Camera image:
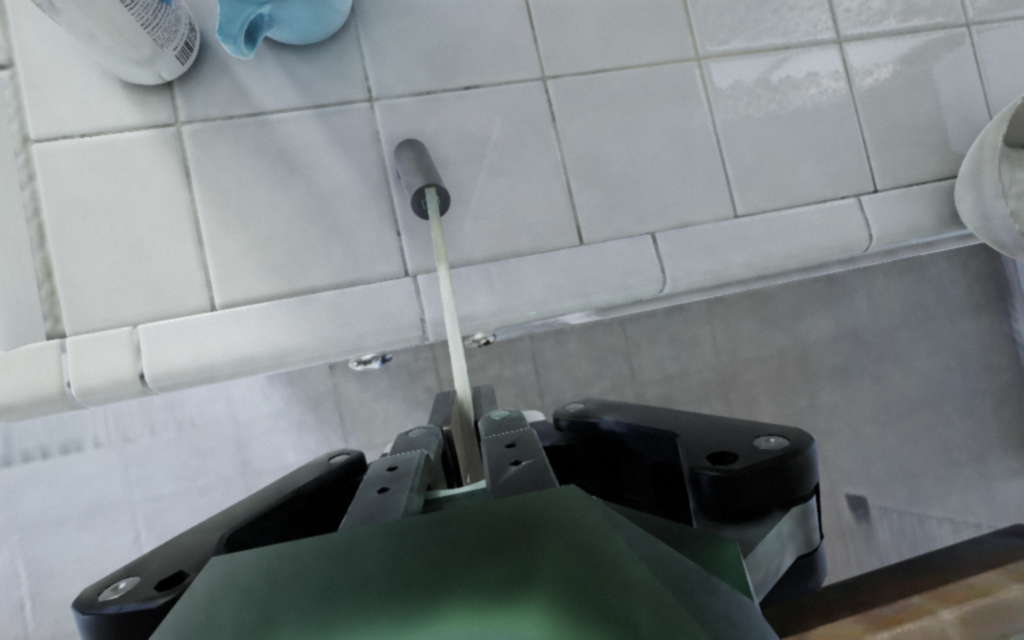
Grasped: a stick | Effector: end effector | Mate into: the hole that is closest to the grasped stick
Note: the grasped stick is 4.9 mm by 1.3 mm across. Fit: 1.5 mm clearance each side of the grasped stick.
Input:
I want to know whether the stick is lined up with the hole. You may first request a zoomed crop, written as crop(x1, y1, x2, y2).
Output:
crop(370, 140, 470, 240)
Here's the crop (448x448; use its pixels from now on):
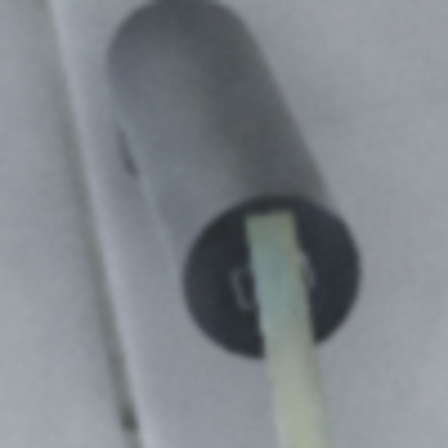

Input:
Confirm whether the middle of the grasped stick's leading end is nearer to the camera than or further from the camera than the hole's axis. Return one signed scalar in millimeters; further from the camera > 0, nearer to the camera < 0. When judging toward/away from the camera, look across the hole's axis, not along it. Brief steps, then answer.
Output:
Leading end at [269, 219], hole at [273, 279]
Gap along the axis ≈ 4.5 mm
Pushed straight in, it lands at [261, 201]
Its miss has a component of 75.9 px nearer to the camera
Scale that way ≈ 8.48 px/mm
Offset = 75.9 / 8.48 = 9.0 mm
=> -9.0

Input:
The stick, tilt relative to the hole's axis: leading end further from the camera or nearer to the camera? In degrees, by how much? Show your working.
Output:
If it were straight, the stick would be seen about 27° from end-on
It's seen about 33° from end-on
Its back end leans 33 - 27 = 6° further from the camera, so its leading end points nearer to the camera
=> 6 degrees nearer
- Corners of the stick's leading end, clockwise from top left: [245, 218], [291, 210], [293, 221], [247, 228]
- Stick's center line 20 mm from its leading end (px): [287, 330]
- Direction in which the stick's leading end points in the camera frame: [-0.19, -0.72, 0.66]
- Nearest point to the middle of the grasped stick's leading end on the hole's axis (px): [281, 297]
